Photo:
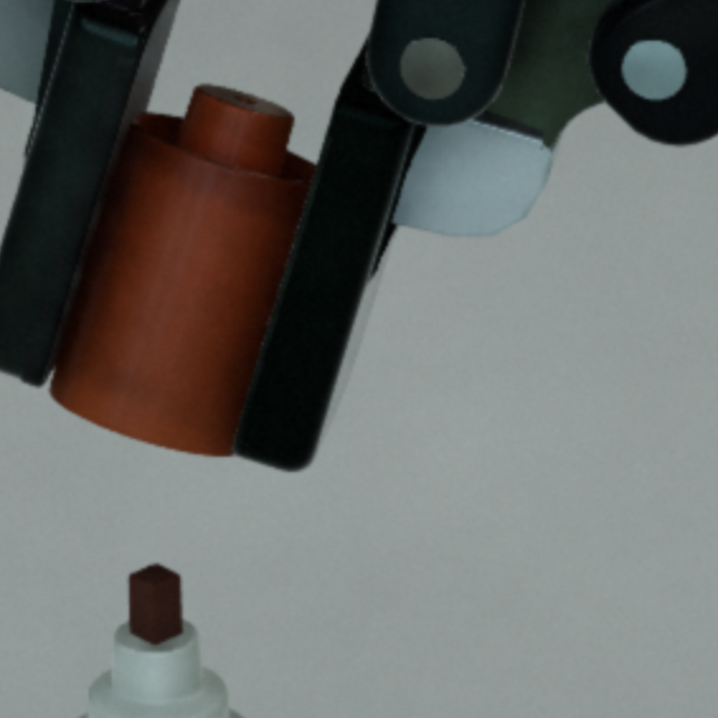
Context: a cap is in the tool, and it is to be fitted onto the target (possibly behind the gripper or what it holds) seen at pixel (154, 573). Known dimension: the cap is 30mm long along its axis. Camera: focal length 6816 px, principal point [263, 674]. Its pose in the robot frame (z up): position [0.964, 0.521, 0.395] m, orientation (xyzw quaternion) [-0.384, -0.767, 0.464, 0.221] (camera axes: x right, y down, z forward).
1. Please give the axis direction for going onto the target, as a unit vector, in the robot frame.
[0.00, 0.00, -1.00]

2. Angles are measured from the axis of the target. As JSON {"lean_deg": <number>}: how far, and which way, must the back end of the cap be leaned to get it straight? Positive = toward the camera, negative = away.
{"lean_deg": 14}

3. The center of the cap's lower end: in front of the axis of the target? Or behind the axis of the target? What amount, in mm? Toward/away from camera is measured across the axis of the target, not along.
Behind, 0.1 mm

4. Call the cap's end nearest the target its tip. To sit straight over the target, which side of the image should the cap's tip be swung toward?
Right

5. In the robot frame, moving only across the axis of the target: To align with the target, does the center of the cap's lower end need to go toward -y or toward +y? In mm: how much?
+y, 0.4 mm

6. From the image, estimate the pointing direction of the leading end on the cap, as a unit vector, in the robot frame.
[0.38, -0.10, -0.92]
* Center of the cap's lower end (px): [145, 422]
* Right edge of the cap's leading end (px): [243, 451]
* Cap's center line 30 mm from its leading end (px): [244, 102]
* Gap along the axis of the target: 15.1 mm
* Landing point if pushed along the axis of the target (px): [149, 573]
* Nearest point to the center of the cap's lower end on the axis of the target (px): [150, 422]
